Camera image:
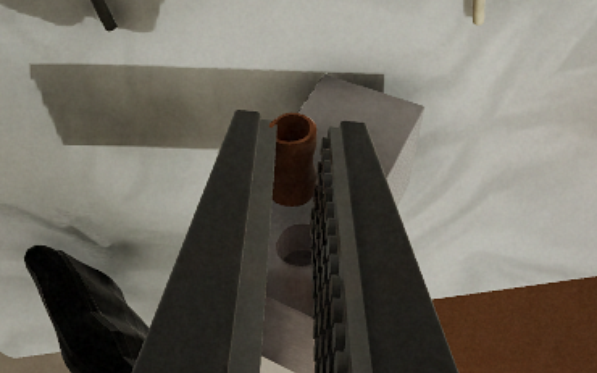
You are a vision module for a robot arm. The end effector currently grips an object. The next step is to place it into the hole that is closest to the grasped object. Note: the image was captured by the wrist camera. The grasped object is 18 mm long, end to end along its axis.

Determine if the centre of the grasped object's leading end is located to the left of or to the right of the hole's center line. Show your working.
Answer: Leading end at (293, 192), hole at (302, 244)
Gap along the axis ≈ 15.5 mm
Pushed straight in, it lands at (294, 237)
Its miss has a component of 8.1 px left
Scale that way ≈ 4.86 px/mm
Offset = 8.1 / 4.86 = 1.7 mm
Final answer: left
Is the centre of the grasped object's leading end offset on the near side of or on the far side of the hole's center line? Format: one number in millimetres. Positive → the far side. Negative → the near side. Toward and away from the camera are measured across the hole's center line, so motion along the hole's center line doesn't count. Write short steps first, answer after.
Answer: Leading end at (293, 192), hole at (302, 244)
Gap along the axis ≈ 15.5 mm
Pushed straight in, it lands at (294, 237)
Its miss has a component of 7.4 px to the far side
Scale that way ≈ 4.13 px/mm
Offset = 7.4 / 4.13 = 1.8 mm
Final answer: 1.8
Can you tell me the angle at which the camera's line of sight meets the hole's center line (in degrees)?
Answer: 32°
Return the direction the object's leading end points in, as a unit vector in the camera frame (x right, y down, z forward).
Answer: [0.04, 0.65, 0.76]
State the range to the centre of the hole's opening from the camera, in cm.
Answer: 13.0 cm
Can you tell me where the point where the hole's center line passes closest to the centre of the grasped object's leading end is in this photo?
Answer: (302, 199)
